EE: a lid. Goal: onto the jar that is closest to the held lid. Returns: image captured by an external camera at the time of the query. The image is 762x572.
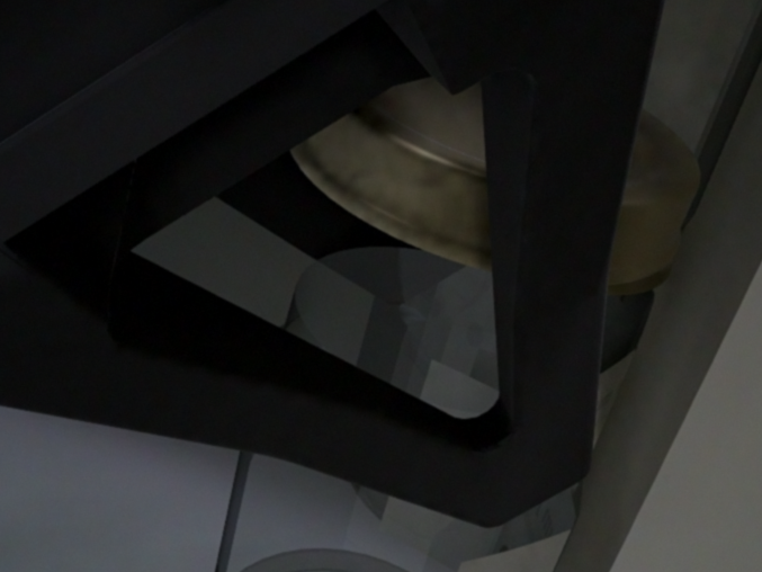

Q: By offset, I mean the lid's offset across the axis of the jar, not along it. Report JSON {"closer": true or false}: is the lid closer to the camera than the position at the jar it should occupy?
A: {"closer": true}

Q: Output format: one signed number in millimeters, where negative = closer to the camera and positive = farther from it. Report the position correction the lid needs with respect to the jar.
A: 3.2

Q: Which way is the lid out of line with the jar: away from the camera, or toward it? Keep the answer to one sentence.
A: It is out of line toward the camera.

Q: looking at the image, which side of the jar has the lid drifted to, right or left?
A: left
